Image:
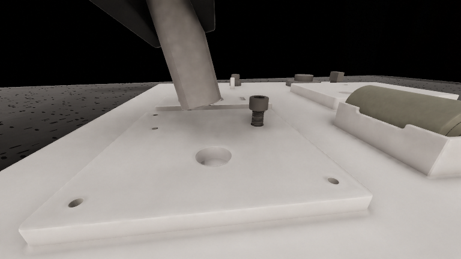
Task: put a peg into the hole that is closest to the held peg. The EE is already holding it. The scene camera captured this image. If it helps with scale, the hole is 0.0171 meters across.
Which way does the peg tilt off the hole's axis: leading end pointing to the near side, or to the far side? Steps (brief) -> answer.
If it were straight, the peg would be seen about 75° from end-on
It's seen about 84° from end-on
Its tail end leans 84 - 75 = 9° to the far side, so its leading end points to the near side
Final answer: near side
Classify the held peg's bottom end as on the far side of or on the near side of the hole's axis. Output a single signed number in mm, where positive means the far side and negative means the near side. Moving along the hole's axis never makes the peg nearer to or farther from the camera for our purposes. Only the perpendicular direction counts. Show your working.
Leading end at (202, 104), hole at (213, 155)
Gap along the axis ≈ 26.1 mm
Pushed straight in, it lands at (205, 160)
Its miss has a component of 4.4 px to the near side
Scale that way ≈ 1.16 px/mm
Offset = 4.4 / 1.16 = 3.8 mm
Final answer: -3.8
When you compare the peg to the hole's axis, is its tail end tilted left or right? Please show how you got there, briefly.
Leading end at (202, 104)
30 mm back along its center line: (177, 20)
If it were straight, that would be at (196, 15)
The difference has a component of 20.3 px left
At about 3.04 px/mm, that's 20.3 / 3.04 = 6.7 mm
Its tail end leans asin(6.7 / 30) = 13° that way, so its leading end points right
Final answer: left
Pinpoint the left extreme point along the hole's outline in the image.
(195, 156)
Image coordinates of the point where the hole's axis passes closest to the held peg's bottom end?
(211, 101)
